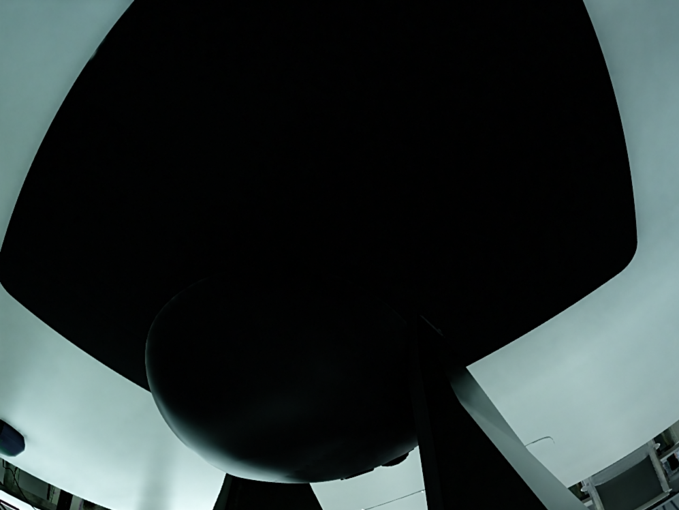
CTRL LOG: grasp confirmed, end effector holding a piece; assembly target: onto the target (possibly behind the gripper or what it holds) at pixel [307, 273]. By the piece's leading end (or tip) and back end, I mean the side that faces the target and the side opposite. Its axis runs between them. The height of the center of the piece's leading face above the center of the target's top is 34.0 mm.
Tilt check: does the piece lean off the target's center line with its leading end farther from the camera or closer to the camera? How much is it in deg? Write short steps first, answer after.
Leading end at (318, 359)
30 mm back along its center line: (335, 458)
If it were straight, that would be at (323, 454)
The difference has a component of 5.7 px farther from the camera
At about 1.33 px/mm, that's 5.7 / 1.33 = 4.3 mm
Its back end leans asin(4.3 / 30) = 8° that way, so its leading end points closer to the camera
Answer: 8 deg closer

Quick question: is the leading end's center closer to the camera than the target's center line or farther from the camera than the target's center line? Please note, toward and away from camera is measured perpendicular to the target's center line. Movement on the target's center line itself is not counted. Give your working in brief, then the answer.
Leading end at (318, 359), target at (307, 273)
Gap along the axis ≈ 34.0 mm
Pushed straight on, it lands at (316, 284)
Its miss has a component of 11.0 px farther from the camera
Scale that way ≈ 2.12 px/mm
Offset = 11.0 / 2.12 = 5.2 mm
Answer: Farther

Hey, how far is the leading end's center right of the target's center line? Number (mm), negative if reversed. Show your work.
Leading end at (318, 359), target at (307, 273)
Gap along the axis ≈ 34.0 mm
Pushed straight on, it lands at (316, 284)
Its miss has a component of 8.9 px right
Scale that way ≈ 2.77 px/mm
Offset = 8.9 / 2.77 = 3.2 mm
Answer: +3.2

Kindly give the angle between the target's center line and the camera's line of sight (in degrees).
39

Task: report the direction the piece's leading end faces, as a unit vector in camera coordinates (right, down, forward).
[-0.18, -0.71, 0.68]
